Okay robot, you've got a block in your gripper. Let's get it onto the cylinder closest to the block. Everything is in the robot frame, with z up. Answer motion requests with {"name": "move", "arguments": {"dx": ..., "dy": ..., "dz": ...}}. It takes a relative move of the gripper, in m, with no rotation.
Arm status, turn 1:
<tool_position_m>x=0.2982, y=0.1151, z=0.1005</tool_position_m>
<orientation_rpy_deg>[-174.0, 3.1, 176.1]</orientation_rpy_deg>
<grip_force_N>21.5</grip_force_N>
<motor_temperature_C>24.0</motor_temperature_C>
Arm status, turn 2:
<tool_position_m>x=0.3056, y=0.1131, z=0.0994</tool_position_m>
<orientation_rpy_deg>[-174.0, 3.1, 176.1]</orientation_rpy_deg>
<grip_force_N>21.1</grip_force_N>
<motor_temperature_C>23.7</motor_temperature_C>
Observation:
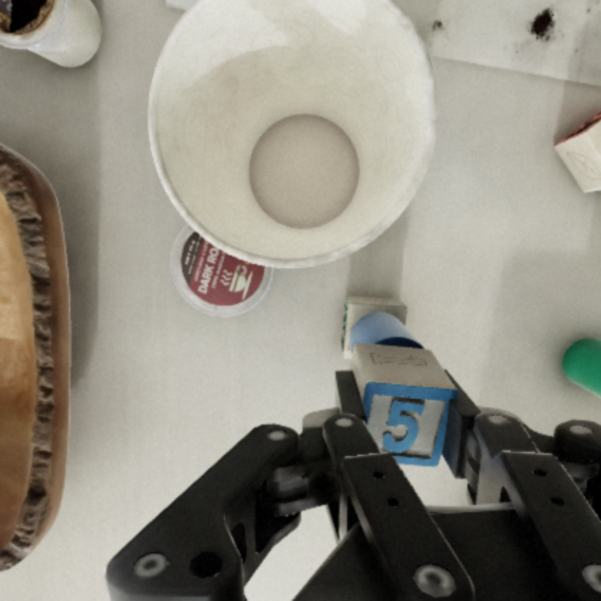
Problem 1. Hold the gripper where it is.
{"name": "move", "arguments": {"dx": 0.0000, "dy": 0.0000, "dz": 0.0000}}
